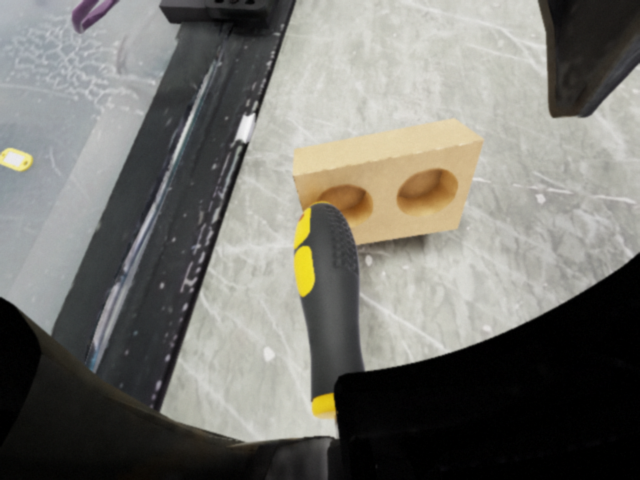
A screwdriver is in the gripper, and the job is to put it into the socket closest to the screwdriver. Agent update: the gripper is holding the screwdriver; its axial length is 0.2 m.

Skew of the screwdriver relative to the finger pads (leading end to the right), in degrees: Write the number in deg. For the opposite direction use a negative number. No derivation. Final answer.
0
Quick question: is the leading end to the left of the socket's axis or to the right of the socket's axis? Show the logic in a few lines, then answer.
Leading end at (321, 211), socket at (344, 208)
Gap along the axis ≈ 3.0 mm
Pushed straight in, it lands at (320, 208)
Its miss has a component of 23.0 px to the left
Scale that way ≈ 1.62 px/mm
Offset = 23.0 / 1.62 = 14.2 mm
Answer: left
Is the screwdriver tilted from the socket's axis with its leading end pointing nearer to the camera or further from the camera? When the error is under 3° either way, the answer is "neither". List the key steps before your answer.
If it were straight, the screwdriver would be seen about 37° from end-on
It's seen about 39° from end-on
Its rear end leans 39 - 37 = 2° further from the camera, so its leading end points nearer to the camera
Answer: neither
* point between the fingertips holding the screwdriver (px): (343, 428)
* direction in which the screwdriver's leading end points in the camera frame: [-0.06, -0.71, 0.70]
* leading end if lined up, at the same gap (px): (344, 211)
